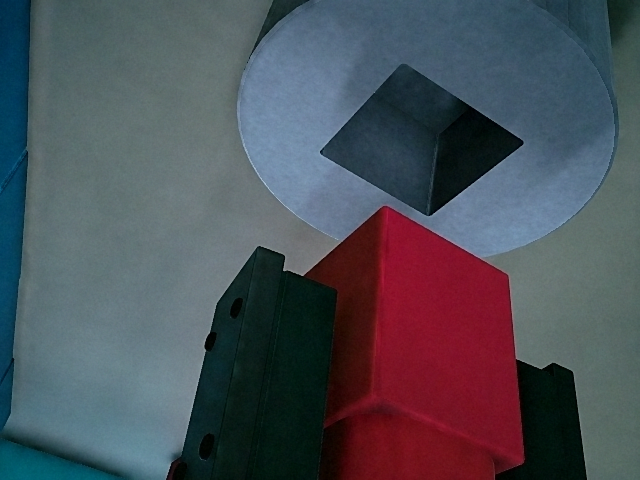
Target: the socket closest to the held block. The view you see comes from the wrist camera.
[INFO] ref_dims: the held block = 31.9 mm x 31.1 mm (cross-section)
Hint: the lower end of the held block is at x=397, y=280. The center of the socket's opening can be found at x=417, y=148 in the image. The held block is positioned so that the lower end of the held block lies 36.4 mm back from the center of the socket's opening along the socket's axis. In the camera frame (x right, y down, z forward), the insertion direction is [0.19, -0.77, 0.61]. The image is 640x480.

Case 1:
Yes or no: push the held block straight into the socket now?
No. Swing the held block's tail end 5° left and 3° to the far side, pivoting on its leading end. Turn it 2° counterclockwise, as seen from its tail end. Shift the held block 2 mm to the near side. Then push it straight in.
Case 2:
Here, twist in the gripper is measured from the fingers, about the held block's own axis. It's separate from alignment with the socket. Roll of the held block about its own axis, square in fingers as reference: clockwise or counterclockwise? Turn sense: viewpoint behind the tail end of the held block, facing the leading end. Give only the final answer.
clockwise
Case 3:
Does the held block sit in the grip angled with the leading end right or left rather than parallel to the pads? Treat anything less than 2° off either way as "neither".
neither
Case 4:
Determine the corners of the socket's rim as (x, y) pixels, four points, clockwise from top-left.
x=402, y=61, x=525, y=142, x=428, y=217, x=318, y=153
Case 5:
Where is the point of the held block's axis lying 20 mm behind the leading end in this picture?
x=393, y=365
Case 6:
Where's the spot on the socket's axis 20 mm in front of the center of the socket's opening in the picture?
x=407, y=212
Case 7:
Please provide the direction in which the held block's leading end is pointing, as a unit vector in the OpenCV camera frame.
[0.11, -0.75, 0.66]
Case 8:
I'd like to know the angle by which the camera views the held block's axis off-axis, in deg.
52
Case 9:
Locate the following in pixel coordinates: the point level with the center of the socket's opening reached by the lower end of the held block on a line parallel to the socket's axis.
x=416, y=155
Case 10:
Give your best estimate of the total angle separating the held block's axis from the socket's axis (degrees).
6
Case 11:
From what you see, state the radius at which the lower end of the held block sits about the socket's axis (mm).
2
